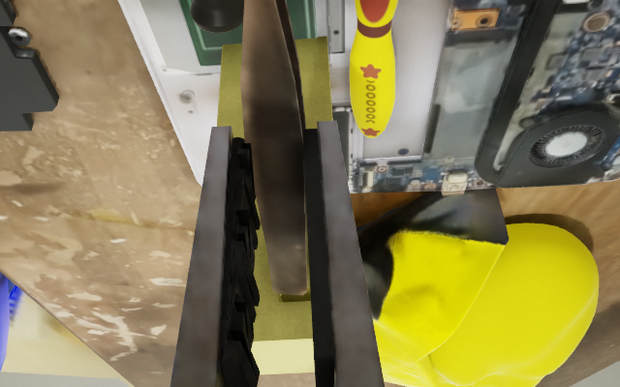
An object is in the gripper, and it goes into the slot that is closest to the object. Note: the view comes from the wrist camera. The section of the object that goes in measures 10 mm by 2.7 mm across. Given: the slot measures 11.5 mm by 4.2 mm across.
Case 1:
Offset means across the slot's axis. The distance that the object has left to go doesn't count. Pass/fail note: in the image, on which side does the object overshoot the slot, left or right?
Left
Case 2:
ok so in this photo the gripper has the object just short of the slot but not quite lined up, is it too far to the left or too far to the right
too far to the left
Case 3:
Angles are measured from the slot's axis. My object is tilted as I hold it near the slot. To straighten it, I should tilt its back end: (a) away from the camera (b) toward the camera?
b
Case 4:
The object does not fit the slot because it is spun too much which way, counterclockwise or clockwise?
clockwise
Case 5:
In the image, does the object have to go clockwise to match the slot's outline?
No.
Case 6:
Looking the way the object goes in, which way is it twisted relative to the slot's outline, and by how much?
Clockwise, 7°
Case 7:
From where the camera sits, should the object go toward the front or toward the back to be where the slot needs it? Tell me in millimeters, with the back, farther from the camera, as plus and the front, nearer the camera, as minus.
-1.0 mm
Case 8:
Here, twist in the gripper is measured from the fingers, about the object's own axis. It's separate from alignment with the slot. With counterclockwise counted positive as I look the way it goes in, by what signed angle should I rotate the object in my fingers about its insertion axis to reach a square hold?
8°
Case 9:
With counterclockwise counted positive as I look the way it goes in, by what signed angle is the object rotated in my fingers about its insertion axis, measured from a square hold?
-8°
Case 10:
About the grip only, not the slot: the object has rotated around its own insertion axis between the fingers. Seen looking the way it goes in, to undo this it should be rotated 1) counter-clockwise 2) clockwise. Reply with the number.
1
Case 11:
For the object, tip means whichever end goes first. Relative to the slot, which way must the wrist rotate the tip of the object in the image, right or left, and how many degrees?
Right, 4 degrees
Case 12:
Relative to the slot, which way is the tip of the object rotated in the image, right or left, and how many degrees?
Left, 4 degrees
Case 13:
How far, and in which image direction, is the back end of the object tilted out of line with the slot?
4° to the right
